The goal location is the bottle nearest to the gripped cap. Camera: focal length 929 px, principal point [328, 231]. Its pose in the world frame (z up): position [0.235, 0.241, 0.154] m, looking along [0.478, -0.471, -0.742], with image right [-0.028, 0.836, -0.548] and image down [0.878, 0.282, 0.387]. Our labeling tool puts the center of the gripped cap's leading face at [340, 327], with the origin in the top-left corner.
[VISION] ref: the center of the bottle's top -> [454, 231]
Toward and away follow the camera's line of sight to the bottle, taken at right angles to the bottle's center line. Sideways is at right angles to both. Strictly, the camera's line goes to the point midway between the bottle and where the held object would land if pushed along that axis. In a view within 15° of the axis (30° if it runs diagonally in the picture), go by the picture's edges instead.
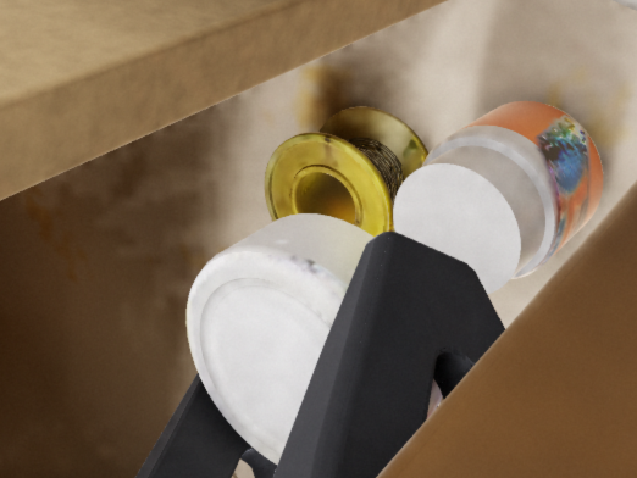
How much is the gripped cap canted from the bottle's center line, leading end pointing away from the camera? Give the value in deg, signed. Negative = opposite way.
-1

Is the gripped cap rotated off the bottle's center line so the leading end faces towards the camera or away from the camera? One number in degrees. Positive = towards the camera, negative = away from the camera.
+1

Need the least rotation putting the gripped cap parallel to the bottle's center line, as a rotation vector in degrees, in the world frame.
[0, -1, 0]

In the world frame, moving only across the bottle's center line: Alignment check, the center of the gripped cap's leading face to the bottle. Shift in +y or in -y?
-y

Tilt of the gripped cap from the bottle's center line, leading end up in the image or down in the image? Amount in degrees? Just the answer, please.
0°

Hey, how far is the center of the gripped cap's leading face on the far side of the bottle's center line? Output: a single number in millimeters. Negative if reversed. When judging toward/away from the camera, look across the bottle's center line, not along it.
-8.5

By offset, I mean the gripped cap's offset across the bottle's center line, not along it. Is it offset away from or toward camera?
Toward

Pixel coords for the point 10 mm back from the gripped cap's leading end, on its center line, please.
[295, 365]

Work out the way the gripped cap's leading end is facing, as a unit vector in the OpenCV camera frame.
[0.55, -0.39, 0.73]

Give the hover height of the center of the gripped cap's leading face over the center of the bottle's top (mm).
44.3 mm

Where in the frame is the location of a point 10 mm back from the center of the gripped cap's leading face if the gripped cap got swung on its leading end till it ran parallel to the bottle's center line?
[295, 365]

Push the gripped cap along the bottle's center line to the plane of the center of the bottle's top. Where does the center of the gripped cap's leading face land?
[484, 202]
